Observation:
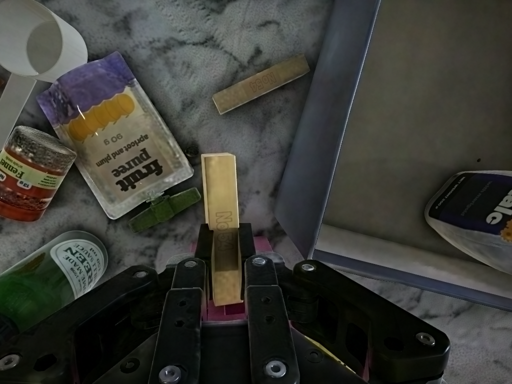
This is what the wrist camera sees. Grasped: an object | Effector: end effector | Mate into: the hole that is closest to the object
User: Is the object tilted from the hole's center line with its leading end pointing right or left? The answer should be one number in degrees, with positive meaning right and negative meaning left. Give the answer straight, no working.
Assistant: -1
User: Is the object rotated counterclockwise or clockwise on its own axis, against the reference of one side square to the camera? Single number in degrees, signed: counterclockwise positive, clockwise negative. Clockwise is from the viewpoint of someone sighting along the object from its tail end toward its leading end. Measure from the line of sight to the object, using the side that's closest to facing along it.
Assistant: 6
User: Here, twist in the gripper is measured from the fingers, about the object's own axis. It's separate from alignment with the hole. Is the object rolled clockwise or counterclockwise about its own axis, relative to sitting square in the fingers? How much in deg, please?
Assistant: Counterclockwise, 8 degrees
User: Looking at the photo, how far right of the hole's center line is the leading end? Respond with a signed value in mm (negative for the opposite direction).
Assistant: -8.1
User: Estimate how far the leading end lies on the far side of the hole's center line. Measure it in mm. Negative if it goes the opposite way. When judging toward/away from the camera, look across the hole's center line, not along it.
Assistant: -2.5
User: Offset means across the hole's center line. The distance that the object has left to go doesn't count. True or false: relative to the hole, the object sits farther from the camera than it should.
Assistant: False
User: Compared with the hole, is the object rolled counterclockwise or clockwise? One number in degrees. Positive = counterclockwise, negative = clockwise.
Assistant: 6
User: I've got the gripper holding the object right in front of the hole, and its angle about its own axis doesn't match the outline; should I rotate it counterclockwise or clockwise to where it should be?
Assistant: Rotate it 6° clockwise.
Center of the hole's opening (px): (241, 300)
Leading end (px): (225, 294)
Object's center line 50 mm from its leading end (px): (220, 203)
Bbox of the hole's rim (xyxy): [223, 287, 261, 315]
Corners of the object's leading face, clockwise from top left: (210, 286), (235, 282), (243, 302), (214, 306)
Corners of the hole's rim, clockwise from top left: (223, 290), (255, 287), (261, 311), (224, 315)
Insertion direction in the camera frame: [0.06, 0.98, 0.17]
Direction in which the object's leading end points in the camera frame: [0.04, 0.98, 0.17]
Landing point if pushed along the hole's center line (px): (226, 303)
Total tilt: 1 degree
